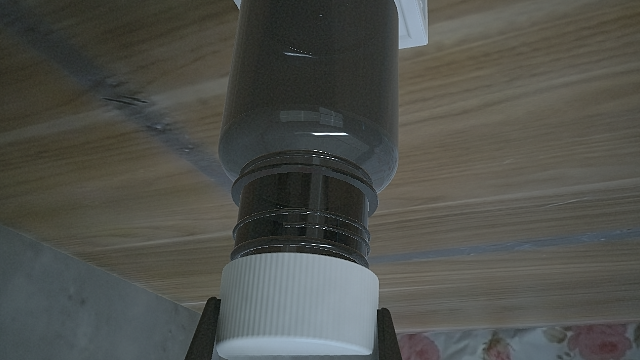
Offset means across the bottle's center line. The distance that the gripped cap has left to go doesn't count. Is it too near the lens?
No

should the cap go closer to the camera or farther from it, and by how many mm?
closer to the camera, 2 mm

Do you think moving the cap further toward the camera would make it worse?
No
